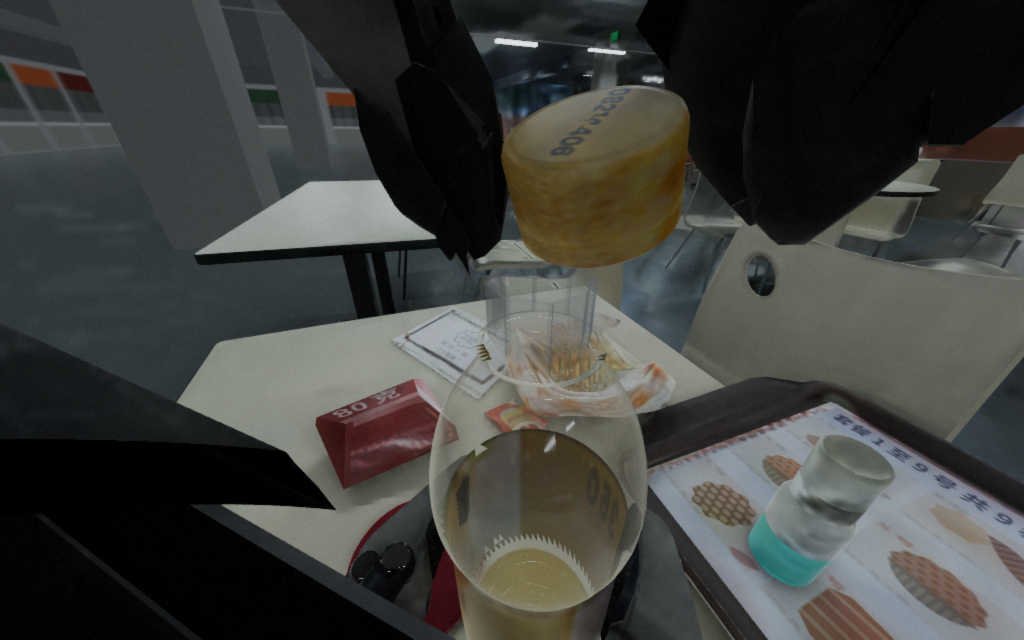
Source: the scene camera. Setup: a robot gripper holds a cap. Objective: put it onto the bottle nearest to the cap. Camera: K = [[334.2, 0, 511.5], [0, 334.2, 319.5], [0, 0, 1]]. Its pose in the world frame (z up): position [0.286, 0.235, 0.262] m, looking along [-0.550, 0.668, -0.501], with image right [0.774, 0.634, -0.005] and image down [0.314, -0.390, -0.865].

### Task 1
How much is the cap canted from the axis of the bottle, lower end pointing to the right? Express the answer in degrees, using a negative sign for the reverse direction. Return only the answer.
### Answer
11

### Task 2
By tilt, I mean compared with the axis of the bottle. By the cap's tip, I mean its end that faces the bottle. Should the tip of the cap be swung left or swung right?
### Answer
It should be swung left.

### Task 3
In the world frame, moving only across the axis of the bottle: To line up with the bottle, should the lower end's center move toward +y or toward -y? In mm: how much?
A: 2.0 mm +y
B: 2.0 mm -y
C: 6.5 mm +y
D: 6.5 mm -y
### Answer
D

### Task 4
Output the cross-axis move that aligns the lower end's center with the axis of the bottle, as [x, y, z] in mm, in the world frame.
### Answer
[-7.3, -6.5, 0.0]

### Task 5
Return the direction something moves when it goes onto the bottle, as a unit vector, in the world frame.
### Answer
[0.00, 0.00, -1.00]

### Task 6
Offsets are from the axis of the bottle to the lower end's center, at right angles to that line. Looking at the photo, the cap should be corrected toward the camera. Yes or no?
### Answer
Yes

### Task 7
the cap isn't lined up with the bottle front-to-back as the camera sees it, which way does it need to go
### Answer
forward, toward the camera

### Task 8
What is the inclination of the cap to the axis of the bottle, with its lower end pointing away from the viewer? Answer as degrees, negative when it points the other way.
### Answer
22

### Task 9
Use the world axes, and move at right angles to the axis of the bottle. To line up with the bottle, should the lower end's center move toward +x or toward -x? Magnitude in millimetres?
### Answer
7.3 mm -x

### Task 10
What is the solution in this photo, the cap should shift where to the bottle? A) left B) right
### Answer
A

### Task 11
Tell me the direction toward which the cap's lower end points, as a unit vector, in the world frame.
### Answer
[-0.01, 0.41, -0.91]
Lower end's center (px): (595, 217)
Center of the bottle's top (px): (541, 279)
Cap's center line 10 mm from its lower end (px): (591, 166)
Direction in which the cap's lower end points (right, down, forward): [0.26, 0.63, 0.73]

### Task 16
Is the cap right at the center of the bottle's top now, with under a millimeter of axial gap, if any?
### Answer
No
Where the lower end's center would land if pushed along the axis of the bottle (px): (588, 278)
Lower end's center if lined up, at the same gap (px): (544, 217)
